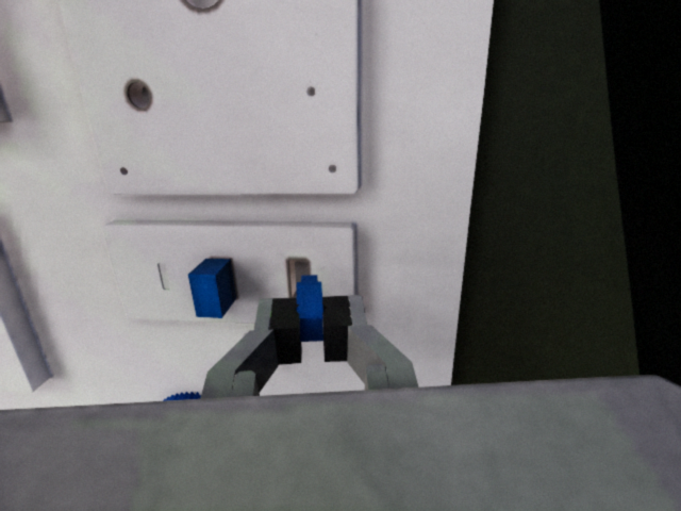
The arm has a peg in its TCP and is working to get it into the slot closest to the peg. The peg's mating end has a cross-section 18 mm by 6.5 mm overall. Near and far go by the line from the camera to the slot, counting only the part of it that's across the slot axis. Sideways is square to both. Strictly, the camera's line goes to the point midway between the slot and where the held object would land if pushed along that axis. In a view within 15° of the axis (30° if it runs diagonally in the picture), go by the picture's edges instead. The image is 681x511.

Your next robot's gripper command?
Swing the peg's back end 9 degrees left and 4 degrees to the far side, pivoting on its leading end. Move the peg 7 mm left and 8 mm to the far side. Then slide it straight in.
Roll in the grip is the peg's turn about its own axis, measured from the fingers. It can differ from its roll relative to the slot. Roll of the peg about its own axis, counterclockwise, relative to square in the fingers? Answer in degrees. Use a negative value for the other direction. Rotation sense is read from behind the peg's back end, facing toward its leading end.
+1
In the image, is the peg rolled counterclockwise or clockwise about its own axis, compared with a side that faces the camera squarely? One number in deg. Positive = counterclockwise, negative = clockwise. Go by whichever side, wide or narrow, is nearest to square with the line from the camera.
+3
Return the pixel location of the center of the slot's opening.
[298, 280]
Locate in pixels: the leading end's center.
[310, 294]
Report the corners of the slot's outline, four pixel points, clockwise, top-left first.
[288, 260], [306, 260], [309, 300], [291, 299]
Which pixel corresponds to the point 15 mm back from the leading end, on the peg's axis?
[310, 314]
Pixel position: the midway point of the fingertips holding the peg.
[311, 307]
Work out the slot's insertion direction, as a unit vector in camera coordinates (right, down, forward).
[0.10, -0.38, 0.92]
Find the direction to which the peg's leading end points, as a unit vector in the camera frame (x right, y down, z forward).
[-0.07, -0.38, 0.92]
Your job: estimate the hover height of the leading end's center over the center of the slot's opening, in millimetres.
22
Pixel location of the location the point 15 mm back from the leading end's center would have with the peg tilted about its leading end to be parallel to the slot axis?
[303, 314]
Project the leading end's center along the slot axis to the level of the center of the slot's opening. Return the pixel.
[318, 272]
